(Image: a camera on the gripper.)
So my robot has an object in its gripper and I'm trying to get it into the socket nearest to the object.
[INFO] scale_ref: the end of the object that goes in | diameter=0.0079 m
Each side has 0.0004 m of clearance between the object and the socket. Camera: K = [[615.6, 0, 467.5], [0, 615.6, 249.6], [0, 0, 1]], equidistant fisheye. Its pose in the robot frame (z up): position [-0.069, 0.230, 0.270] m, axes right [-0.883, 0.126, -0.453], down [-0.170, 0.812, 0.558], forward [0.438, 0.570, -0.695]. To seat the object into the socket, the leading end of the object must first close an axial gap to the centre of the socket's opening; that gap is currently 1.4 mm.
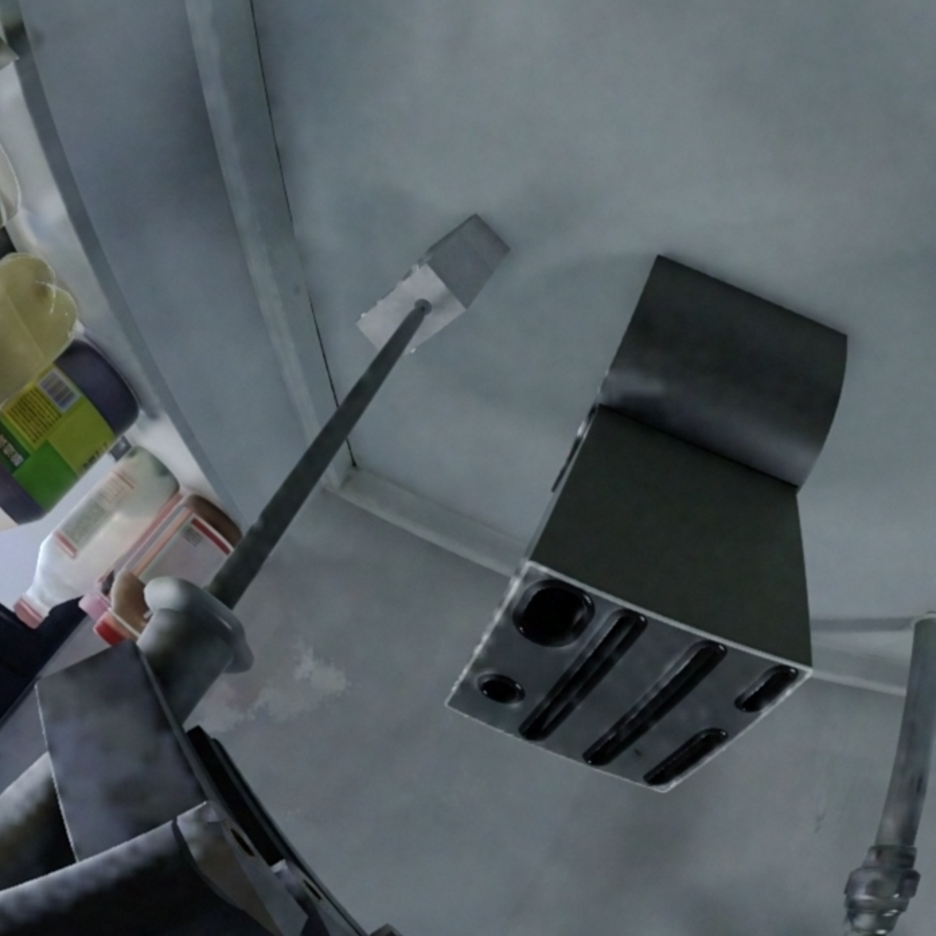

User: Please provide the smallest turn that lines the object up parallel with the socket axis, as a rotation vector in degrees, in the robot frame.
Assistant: [2, 3, 1]
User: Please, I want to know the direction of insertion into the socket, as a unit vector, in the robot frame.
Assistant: [0.22, 0.34, -0.92]
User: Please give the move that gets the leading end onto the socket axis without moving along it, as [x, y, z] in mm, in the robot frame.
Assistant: [0.1, 0.1, 0.1]
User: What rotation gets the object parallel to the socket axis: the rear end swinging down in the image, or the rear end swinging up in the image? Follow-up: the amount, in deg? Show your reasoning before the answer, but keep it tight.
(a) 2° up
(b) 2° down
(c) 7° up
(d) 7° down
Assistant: Leading end at [422, 308]
50 mm back along its center line: [387, 358]
If it were straight, that would be at [381, 353]
The difference has a component of 4.4 px down in the image
At about 2.26 px/mm, that's 4.4 / 2.26 = 1.9 mm
Its rear end leans asin(1.9 / 50) = 2° that way, so its leading end points up in the image
Final answer: a
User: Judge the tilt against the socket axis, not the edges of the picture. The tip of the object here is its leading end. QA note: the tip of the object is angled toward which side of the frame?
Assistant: Left
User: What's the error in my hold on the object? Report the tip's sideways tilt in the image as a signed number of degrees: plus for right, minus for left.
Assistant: -3°
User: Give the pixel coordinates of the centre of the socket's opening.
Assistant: [423, 307]
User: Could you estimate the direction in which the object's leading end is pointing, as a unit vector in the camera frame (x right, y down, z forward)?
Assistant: [0.21, -0.32, 0.92]
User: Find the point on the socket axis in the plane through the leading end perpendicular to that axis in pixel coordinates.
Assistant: [422, 308]
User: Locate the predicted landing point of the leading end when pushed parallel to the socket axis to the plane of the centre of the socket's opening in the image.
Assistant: [423, 306]
